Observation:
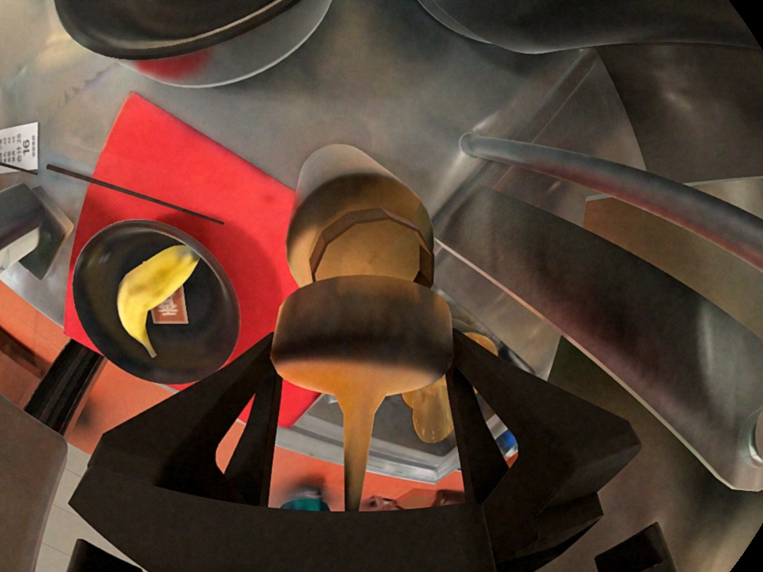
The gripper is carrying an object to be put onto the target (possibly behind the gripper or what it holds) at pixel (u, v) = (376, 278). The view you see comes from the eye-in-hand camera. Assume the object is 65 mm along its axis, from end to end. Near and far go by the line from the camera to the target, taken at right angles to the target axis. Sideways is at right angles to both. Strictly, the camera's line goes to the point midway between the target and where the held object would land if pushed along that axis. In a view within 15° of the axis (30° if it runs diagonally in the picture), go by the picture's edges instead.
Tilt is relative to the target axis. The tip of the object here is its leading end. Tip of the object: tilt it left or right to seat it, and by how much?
Left by 20°
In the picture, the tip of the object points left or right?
right
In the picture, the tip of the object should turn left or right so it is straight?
left
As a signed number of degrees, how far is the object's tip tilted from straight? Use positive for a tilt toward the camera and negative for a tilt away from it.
+22°
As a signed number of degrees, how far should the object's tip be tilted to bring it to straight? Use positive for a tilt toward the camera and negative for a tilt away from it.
-22°
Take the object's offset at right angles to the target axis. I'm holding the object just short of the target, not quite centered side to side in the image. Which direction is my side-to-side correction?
Rightward.
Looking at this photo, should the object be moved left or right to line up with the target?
It should be moved right.
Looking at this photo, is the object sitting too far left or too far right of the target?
It's sitting too far left.
